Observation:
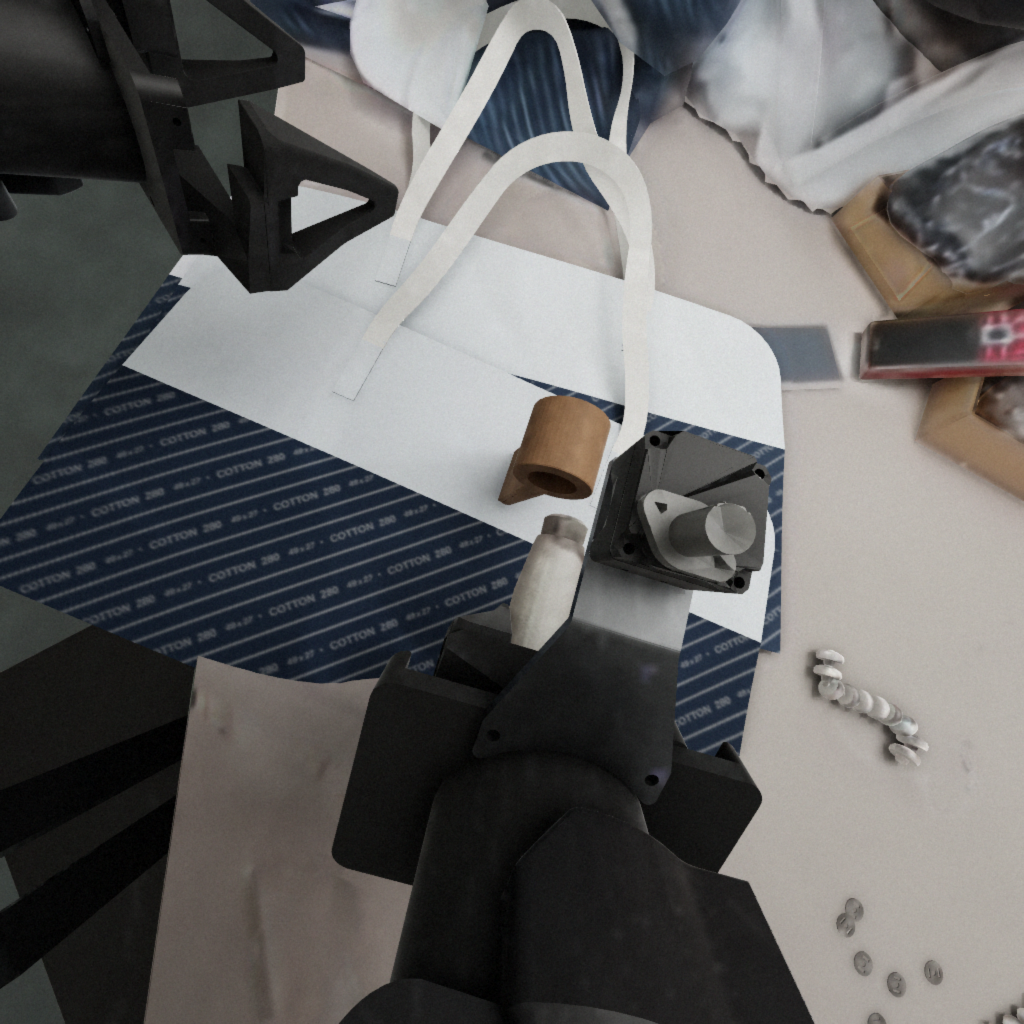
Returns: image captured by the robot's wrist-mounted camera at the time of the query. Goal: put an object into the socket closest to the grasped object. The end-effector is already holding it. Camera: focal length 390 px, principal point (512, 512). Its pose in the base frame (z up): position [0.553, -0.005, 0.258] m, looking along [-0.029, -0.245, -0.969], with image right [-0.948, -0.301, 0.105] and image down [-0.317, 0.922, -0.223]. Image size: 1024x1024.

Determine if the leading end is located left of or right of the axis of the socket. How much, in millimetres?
13.1 mm right
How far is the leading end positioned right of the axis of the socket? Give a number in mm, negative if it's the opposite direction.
13.1
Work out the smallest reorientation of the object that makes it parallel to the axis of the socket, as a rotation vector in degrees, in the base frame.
[-1, 0, 0]
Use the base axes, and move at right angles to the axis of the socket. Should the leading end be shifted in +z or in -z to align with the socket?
-z
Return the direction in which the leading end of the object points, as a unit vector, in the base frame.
[0.01, -1.00, -0.02]
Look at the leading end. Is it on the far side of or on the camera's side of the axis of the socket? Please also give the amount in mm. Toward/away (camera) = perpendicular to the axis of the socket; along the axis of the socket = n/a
6.5 mm to the camera's side
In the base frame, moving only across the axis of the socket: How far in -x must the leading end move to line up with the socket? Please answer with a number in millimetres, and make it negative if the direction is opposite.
-12.1
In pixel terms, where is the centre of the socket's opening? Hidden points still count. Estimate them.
(551, 483)
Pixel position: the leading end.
(566, 520)
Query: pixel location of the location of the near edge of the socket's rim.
(553, 473)
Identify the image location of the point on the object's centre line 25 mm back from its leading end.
(553, 567)
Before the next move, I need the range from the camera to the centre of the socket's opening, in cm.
21.2 cm
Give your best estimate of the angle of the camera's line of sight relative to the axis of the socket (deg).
70
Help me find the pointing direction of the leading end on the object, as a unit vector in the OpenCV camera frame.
[0.29, -0.92, 0.27]
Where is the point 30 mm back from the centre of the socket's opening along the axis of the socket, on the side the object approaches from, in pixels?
(535, 535)
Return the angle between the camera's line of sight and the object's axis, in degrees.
73
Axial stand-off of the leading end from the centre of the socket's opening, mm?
19.3 mm
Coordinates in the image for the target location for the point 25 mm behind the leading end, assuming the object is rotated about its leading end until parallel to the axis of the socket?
(553, 567)
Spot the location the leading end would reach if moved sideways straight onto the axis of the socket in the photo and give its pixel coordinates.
(541, 516)
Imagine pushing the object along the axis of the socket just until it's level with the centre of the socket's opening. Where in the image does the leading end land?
(576, 486)
